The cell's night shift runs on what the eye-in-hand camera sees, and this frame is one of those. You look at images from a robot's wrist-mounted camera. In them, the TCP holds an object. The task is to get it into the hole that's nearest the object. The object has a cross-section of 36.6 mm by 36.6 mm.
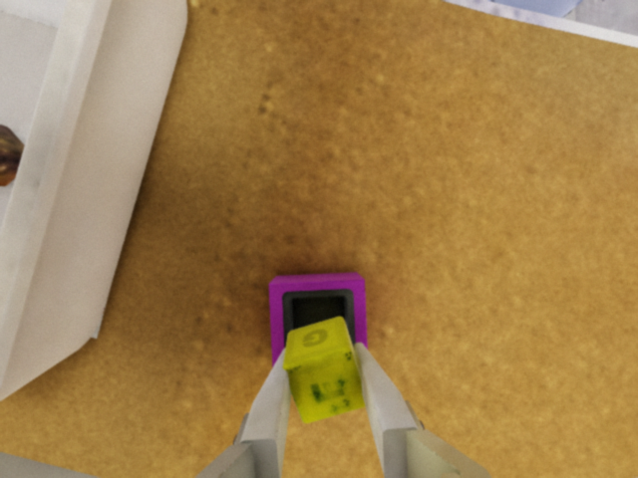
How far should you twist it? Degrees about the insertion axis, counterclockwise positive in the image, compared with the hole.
-15
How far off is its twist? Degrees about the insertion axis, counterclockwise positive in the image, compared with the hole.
+15
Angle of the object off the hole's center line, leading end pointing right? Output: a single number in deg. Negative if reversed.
0
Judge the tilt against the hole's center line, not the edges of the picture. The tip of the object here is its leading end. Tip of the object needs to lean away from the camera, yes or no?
Yes
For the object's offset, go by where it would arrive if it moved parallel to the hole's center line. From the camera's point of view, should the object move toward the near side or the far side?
Toward the near side.
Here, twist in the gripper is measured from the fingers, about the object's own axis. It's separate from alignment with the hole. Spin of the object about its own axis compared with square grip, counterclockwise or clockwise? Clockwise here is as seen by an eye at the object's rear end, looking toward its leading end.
counterclockwise
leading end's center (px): (323, 346)
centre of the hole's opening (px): (319, 325)
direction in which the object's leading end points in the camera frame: [-0.03, -0.20, 0.98]
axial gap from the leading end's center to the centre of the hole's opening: 19.4 mm
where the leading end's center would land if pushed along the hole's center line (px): (322, 335)
